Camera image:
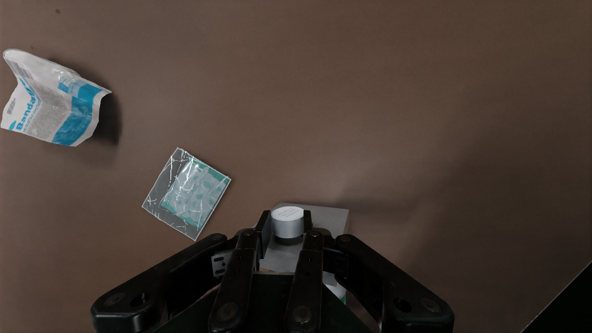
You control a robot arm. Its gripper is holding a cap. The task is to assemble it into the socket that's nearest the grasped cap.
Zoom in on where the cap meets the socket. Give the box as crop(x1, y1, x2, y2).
crop(260, 190, 360, 290)
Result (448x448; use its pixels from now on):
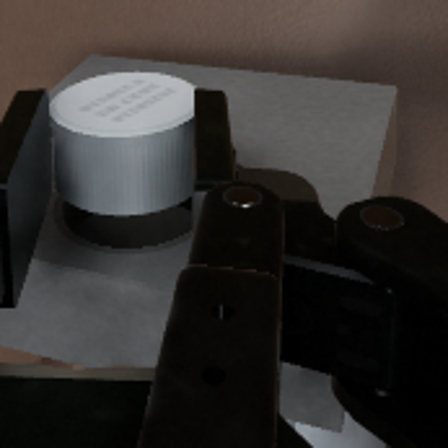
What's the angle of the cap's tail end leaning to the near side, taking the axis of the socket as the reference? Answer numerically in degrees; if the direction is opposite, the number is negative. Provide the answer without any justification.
-2
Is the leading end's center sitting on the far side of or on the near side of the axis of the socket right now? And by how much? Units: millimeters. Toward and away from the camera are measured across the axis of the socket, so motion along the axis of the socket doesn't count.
near side, 6 mm
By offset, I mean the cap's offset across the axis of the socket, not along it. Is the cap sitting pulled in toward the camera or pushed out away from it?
Pulled in toward the camera, 6 mm.
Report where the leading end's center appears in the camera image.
(130, 174)
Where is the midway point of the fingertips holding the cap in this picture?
(130, 137)
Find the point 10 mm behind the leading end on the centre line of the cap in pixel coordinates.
(128, 126)
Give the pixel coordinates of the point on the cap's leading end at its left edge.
(55, 179)
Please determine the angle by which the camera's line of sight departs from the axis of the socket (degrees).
58 deg
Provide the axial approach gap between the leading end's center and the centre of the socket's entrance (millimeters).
10 mm
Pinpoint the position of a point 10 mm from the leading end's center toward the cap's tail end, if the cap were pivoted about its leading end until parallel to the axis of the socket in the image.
(127, 127)
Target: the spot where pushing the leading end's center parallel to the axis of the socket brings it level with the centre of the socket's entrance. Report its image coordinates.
(134, 220)
